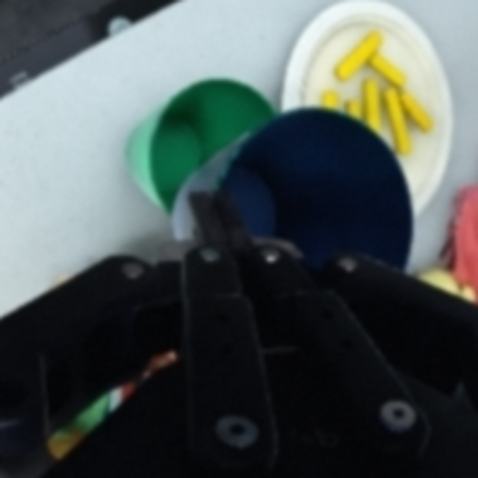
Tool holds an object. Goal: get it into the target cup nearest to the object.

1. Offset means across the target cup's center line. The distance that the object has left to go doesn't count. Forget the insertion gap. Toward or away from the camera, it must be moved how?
Away from the camera
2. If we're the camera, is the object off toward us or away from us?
toward us
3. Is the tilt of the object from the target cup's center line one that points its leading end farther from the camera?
Yes
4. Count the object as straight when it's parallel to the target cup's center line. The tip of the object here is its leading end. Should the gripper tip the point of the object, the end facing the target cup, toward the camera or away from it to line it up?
Toward the camera
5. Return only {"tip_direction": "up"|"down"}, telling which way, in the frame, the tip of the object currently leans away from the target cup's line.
{"tip_direction": "down"}
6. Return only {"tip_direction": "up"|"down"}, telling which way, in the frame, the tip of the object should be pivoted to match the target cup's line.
{"tip_direction": "up"}
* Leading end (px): (226, 217)
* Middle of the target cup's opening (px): (223, 157)
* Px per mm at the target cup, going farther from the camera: 1.8
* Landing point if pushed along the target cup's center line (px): (204, 211)
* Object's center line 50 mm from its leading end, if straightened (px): (286, 235)
